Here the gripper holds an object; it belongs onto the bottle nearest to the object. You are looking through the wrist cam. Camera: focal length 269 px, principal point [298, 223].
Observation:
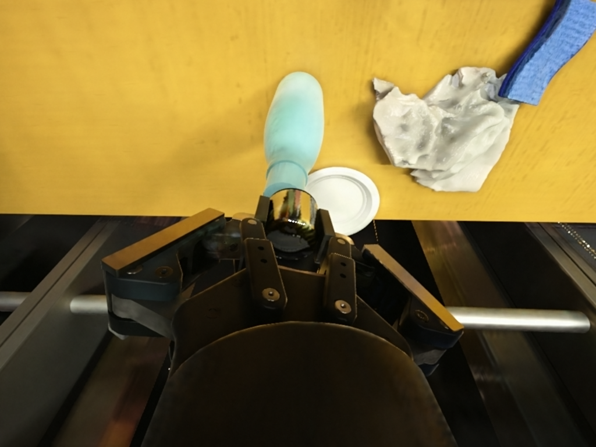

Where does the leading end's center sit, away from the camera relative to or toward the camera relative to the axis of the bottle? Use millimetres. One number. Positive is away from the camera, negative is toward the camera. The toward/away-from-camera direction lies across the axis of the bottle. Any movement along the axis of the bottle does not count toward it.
-5

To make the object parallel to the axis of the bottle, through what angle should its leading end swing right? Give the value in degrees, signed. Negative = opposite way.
0

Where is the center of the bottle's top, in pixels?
[283, 200]

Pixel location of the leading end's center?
[292, 208]

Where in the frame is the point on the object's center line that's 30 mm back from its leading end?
[289, 237]

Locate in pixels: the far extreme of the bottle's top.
[281, 215]

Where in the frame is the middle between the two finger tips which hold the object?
[290, 215]

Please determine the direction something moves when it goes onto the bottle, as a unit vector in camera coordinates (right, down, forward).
[0.05, -0.67, 0.74]

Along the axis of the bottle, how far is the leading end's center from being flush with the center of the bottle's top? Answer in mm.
14 mm

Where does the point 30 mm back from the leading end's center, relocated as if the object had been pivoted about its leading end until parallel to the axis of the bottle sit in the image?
[289, 237]

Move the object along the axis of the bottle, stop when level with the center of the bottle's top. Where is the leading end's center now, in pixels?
[293, 196]
